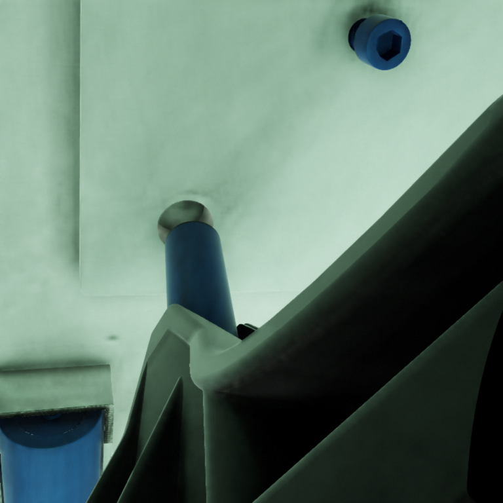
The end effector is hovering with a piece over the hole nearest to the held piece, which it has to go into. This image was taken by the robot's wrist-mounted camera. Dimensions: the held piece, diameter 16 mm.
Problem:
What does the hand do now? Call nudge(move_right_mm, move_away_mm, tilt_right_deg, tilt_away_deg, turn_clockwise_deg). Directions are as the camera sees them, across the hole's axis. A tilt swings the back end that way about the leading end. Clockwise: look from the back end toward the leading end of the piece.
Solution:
nudge(-0.1, -0.8, 8, -2, 0)
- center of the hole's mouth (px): (185, 226)
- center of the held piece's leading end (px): (192, 243)
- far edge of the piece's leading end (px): (201, 265)
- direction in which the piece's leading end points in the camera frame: [-0.14, -0.56, 0.82]
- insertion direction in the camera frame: [-0.27, -0.48, 0.83]
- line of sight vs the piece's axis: 33.4°
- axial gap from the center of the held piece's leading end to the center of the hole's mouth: 10 mm
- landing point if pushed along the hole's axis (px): (186, 228)
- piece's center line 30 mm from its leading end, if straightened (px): (215, 302)
